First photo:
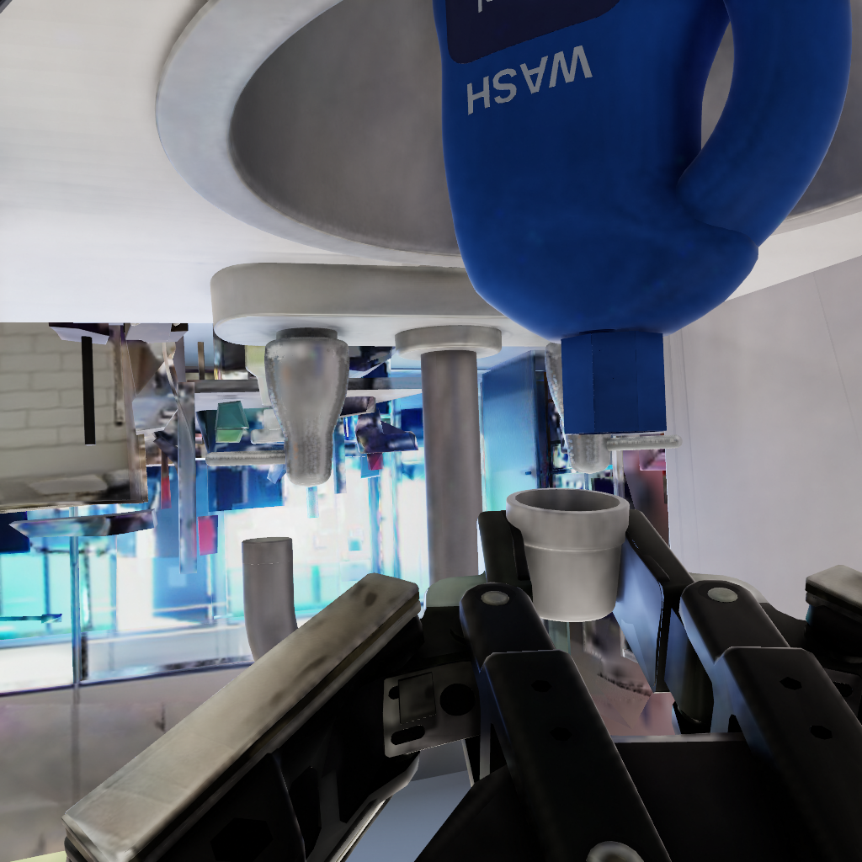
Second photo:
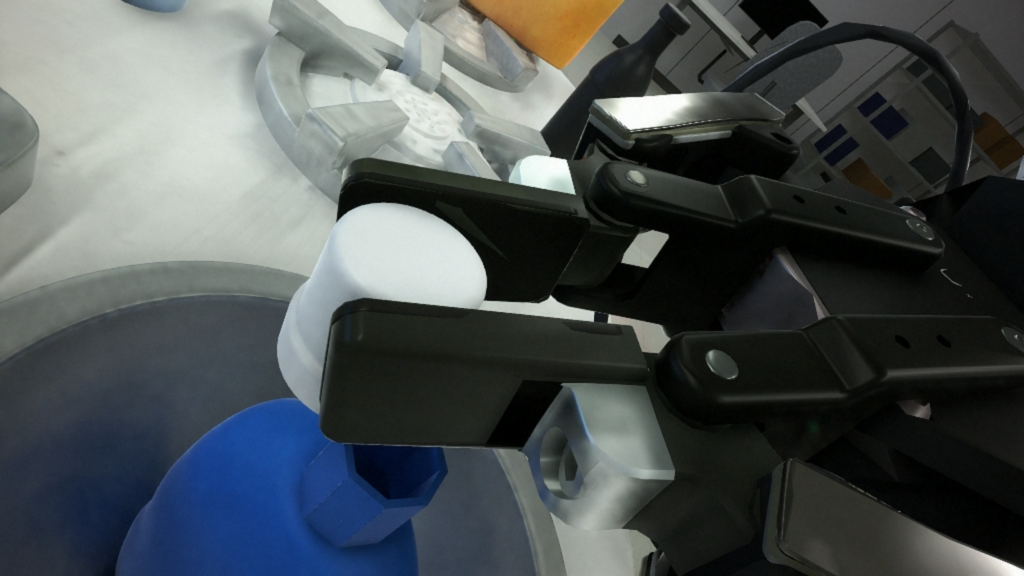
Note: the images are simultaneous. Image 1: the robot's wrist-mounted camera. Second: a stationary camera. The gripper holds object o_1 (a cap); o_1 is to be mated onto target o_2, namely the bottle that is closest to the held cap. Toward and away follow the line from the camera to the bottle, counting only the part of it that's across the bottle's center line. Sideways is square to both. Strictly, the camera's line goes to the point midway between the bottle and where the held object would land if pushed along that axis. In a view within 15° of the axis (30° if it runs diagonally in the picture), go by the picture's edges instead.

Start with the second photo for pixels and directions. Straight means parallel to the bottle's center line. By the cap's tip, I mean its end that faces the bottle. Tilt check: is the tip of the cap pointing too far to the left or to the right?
right
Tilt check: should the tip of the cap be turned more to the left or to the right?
left
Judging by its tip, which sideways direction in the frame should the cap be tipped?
Left
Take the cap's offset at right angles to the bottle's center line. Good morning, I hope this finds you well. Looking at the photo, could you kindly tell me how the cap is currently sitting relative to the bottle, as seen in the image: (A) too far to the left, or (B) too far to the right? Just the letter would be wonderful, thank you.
A
